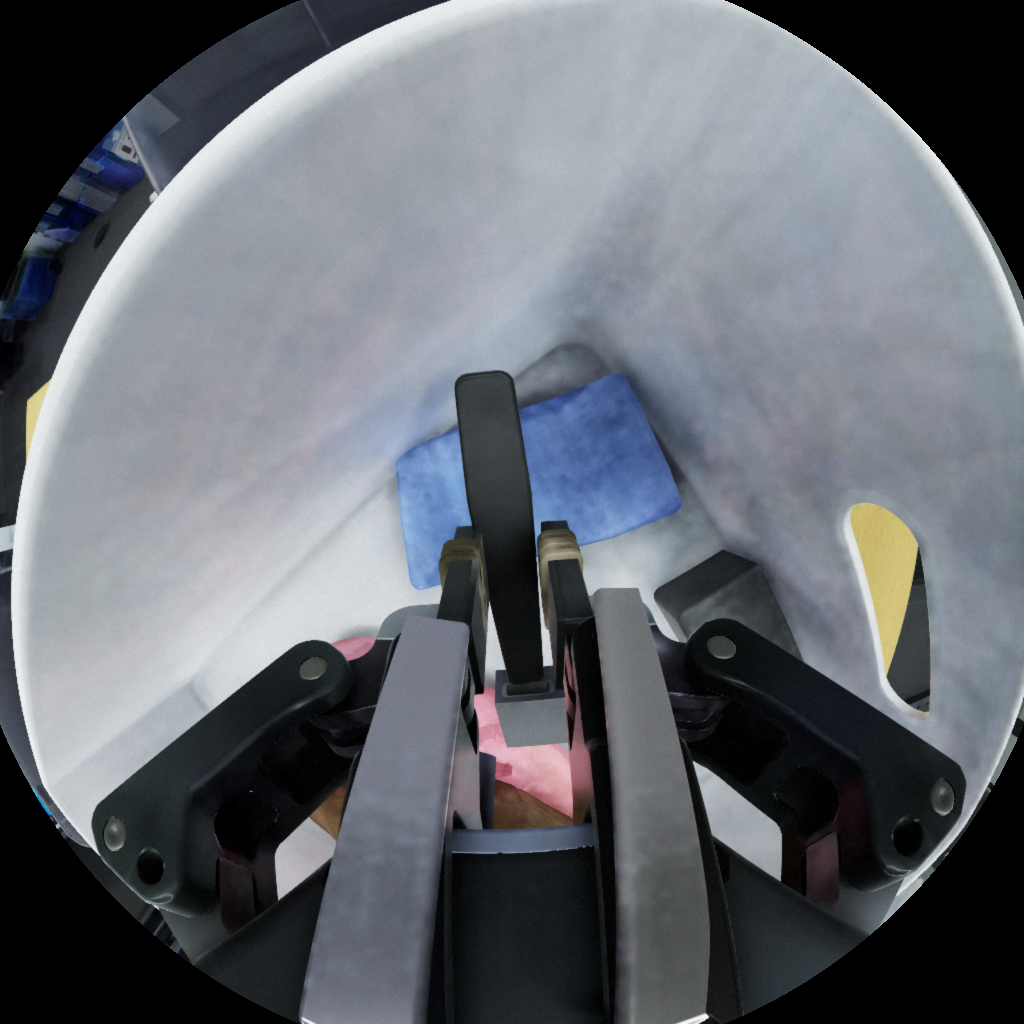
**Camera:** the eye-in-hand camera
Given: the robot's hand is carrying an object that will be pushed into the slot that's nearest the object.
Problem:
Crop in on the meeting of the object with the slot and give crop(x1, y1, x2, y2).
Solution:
crop(430, 560, 570, 700)
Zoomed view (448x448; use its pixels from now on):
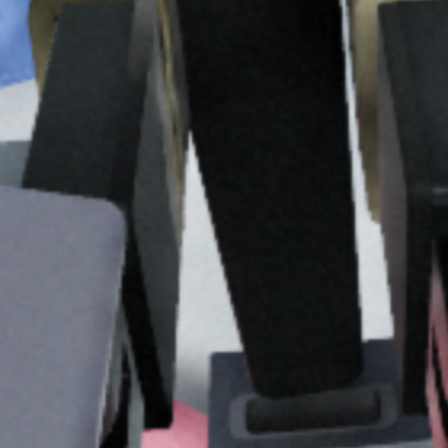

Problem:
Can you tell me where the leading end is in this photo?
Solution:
(310, 384)

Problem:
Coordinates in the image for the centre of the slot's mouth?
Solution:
(312, 411)

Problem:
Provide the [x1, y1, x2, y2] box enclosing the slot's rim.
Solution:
[244, 386, 382, 435]

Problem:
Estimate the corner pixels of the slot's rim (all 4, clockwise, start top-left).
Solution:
(244, 398), (379, 386), (382, 423), (245, 435)

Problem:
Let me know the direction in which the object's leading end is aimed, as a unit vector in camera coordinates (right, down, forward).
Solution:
[0.11, 0.87, 0.48]

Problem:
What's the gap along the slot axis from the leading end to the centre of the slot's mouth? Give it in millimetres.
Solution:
1.7 mm

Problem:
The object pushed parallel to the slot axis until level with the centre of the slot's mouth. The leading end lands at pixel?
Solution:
(311, 393)

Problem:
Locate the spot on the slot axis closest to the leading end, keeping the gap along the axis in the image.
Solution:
(311, 402)

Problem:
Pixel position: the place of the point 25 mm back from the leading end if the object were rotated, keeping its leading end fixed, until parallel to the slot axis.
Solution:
(288, 237)

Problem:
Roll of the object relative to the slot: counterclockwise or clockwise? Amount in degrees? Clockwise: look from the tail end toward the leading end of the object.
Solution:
7° counterclockwise

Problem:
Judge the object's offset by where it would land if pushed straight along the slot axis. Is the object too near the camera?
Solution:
No

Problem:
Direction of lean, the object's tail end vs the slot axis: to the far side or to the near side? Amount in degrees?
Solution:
1° to the near side
